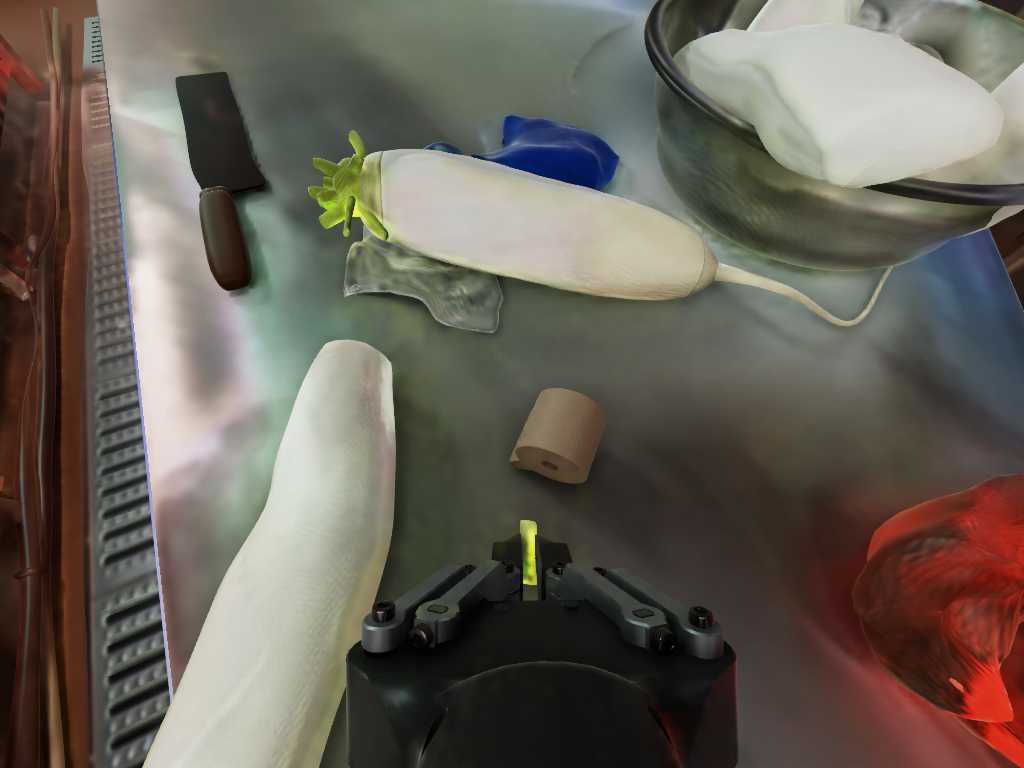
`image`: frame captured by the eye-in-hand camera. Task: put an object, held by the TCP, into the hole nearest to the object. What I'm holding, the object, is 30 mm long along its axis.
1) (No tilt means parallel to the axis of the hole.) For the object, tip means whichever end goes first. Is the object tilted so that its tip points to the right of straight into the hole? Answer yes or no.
no
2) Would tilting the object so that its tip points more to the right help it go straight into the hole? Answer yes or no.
yes
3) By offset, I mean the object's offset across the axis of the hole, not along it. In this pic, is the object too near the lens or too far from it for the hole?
Too near
